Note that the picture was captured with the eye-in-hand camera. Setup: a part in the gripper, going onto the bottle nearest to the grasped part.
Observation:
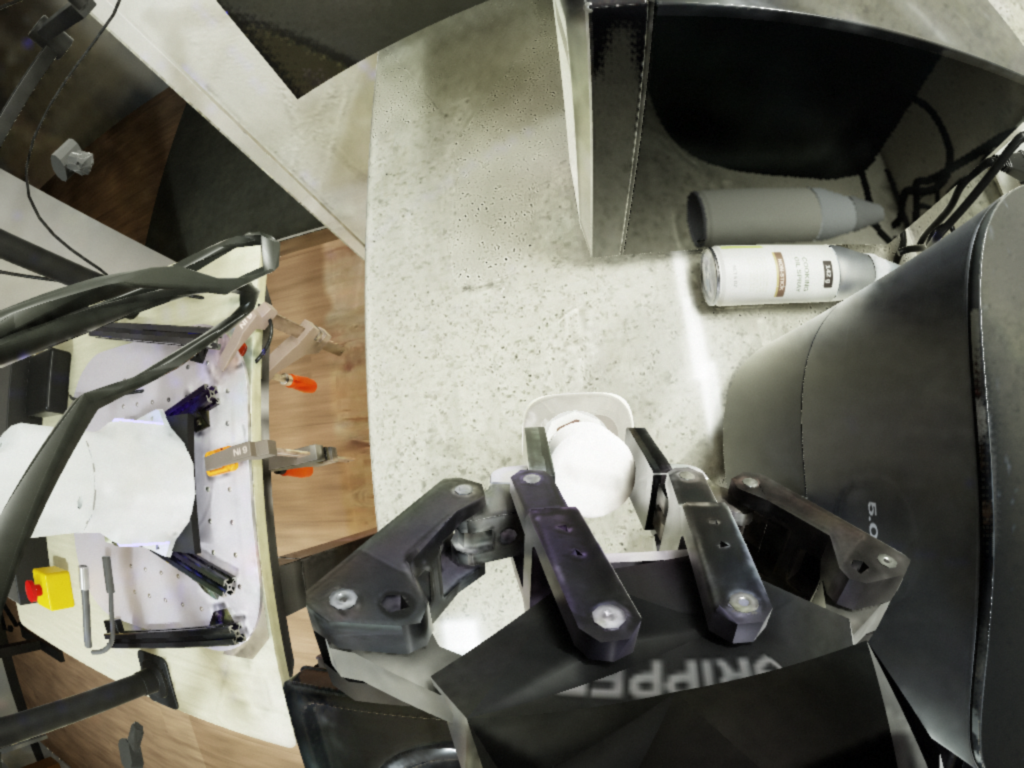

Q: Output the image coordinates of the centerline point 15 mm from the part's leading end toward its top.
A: (589, 469)
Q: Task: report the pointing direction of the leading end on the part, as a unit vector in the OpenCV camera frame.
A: [0.01, -0.01, 1.00]
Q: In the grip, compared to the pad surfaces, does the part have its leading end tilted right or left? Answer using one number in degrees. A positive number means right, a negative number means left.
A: 2.0
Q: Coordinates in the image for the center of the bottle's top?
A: (576, 444)
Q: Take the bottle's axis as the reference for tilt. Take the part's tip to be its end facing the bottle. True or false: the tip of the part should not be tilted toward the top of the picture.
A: True
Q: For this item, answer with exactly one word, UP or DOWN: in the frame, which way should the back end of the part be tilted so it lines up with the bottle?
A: UP
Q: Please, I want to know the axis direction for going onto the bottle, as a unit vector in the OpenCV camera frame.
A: [0.16, 0.16, 0.97]
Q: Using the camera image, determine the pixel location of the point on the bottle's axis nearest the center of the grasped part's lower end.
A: (575, 444)
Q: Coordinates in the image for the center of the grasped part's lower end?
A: (583, 462)
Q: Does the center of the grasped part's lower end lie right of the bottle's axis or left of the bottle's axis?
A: right
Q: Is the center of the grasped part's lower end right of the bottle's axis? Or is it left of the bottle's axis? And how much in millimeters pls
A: 2.8 mm right
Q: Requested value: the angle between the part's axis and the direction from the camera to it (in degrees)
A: 13.2
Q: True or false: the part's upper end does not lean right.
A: false
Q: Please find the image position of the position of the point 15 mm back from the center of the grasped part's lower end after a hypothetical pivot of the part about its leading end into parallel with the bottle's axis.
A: (583, 462)
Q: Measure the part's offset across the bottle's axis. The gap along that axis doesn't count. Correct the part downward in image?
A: No
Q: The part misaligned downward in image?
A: Yes
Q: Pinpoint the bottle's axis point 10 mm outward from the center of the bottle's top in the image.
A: (575, 443)
